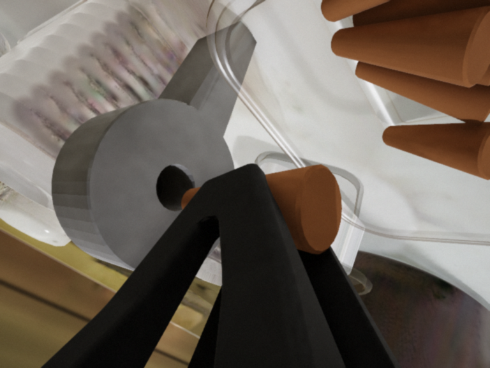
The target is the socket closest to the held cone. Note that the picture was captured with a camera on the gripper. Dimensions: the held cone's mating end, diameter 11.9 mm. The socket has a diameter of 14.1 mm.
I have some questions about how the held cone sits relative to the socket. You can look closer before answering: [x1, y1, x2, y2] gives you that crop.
[140, 90, 370, 320]
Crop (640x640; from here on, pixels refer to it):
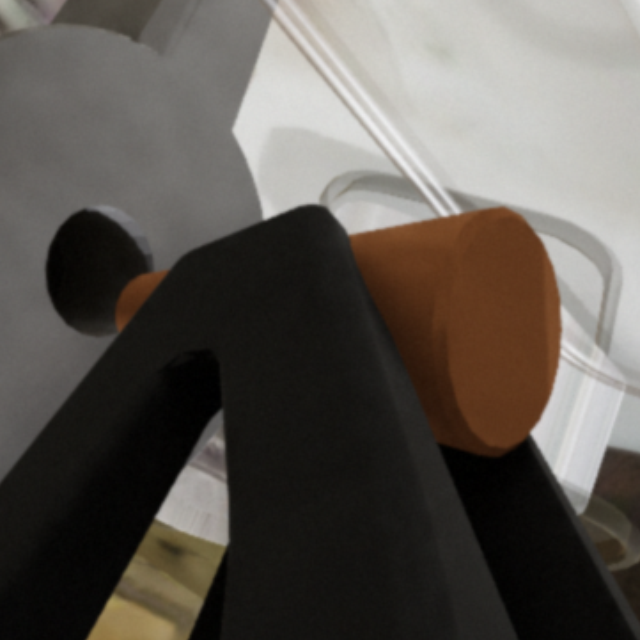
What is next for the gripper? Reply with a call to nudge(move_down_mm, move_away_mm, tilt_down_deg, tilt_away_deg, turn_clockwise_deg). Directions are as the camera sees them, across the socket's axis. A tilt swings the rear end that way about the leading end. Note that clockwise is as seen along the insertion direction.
nudge(-4.2, 3.5, 1, -1, 0)
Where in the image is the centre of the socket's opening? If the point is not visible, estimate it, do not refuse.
[102, 271]
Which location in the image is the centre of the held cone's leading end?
[140, 313]
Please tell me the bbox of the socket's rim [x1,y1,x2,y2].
[45, 206, 153, 337]
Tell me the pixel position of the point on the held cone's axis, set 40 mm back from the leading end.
[509, 331]
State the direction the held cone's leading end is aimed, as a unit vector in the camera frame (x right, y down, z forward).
[-0.75, 0.01, 0.67]
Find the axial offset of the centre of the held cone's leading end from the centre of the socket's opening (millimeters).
11.3 mm
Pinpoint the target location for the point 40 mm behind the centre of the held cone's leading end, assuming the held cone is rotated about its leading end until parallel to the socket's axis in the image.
[505, 336]
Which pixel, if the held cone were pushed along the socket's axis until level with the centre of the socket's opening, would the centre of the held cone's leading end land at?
[73, 309]
